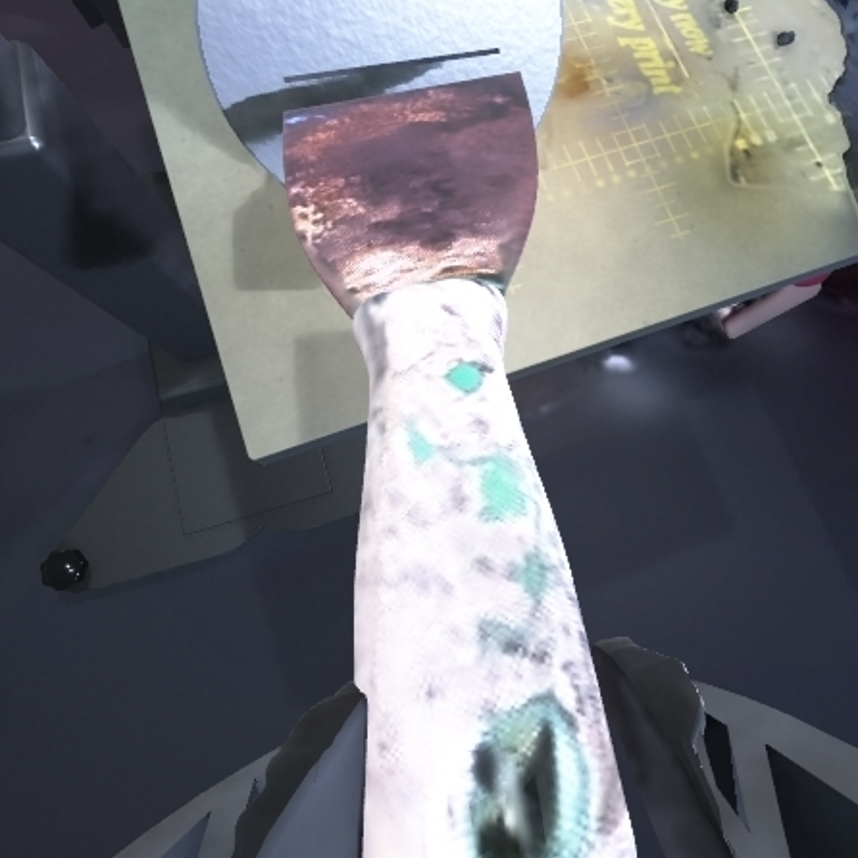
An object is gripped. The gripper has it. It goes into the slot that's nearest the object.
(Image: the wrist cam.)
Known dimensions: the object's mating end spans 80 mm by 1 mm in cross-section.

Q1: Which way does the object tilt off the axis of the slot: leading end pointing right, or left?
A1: Right
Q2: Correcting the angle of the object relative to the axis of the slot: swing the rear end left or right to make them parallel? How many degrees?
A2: Right, 5°
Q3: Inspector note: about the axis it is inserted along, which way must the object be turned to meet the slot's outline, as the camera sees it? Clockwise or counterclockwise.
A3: clockwise
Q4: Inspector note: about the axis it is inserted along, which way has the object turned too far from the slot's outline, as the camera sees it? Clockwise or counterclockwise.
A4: counterclockwise
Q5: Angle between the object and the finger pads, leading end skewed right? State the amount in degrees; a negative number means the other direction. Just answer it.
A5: 0
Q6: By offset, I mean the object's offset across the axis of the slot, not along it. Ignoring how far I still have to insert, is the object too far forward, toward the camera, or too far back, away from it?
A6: It's too far forward.
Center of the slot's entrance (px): (394,65)
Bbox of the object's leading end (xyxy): [283, 72, 520, 112]
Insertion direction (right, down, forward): [-0.24, -0.79, 0.57]
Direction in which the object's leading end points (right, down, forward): [-0.15, -0.80, 0.58]
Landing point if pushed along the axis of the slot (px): (389,55)
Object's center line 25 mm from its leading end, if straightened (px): (414,128)
